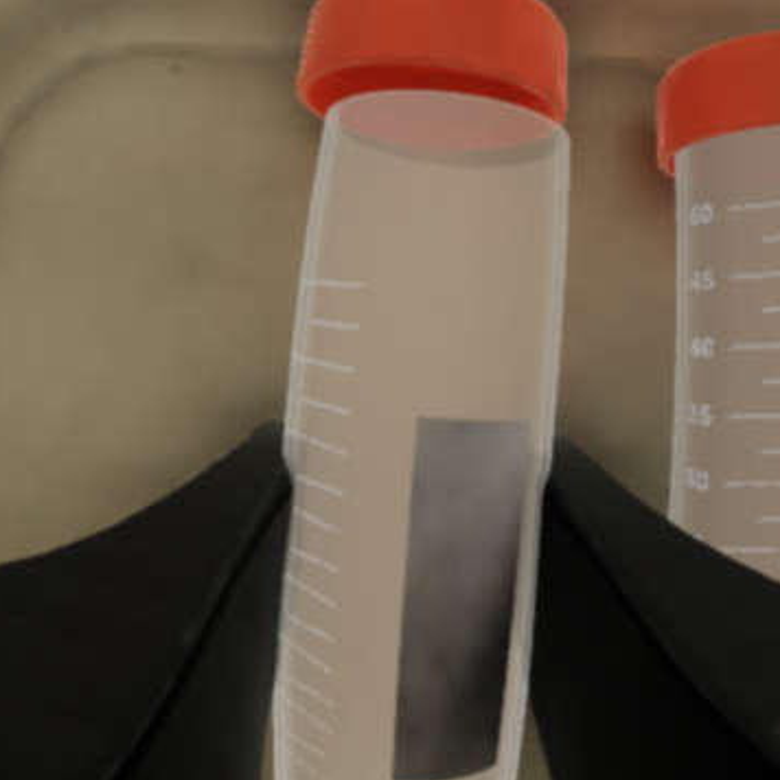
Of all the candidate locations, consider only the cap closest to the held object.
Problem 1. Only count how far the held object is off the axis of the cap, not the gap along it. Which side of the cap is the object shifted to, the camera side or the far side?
The camera side, 3.3 mm.

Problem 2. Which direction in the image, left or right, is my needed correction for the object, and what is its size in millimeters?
Left, 2.5 mm
